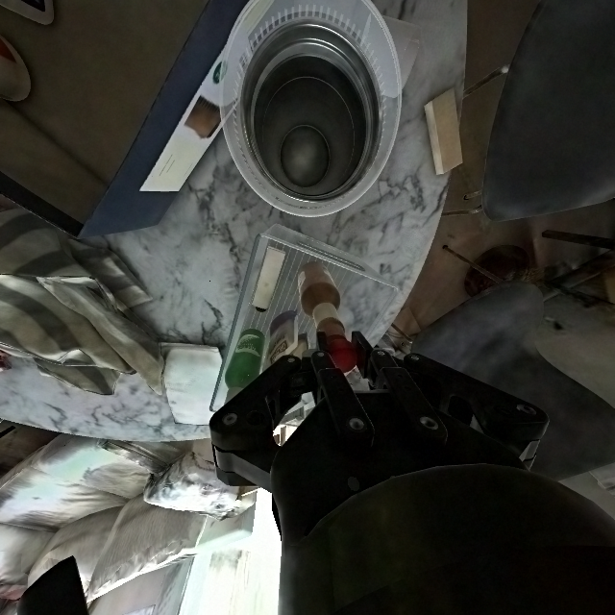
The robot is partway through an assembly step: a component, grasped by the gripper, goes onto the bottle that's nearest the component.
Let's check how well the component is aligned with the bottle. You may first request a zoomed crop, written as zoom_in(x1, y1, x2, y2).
zoom_in(280, 280, 380, 380)
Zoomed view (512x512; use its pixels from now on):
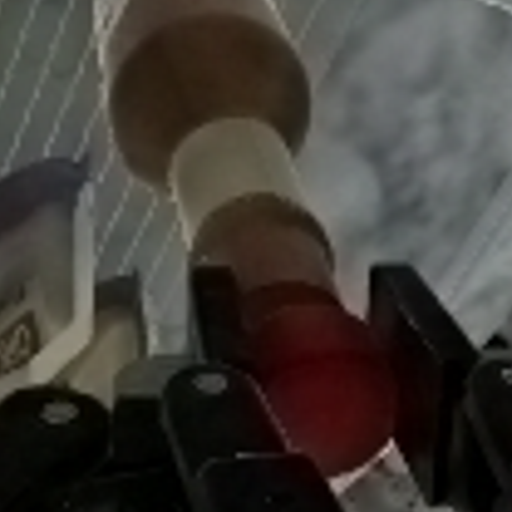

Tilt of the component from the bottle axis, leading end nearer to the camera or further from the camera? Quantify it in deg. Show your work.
If it were straight, the component would be seen about 42° from end-on
It's seen about 40° from end-on
Its back end leans 42 - 40 = 2° nearer to the camera, so its leading end points further from the camera
So: Further, 2°
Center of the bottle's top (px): [281, 337]
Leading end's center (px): [304, 368]
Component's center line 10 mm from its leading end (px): [315, 411]
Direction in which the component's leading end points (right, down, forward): [-0.02, -0.45, 0.89]
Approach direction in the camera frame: [-0.06, -0.47, 0.88]
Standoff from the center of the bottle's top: 6.4 mm
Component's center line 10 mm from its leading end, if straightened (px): [318, 412]
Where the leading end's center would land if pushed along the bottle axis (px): [297, 342]
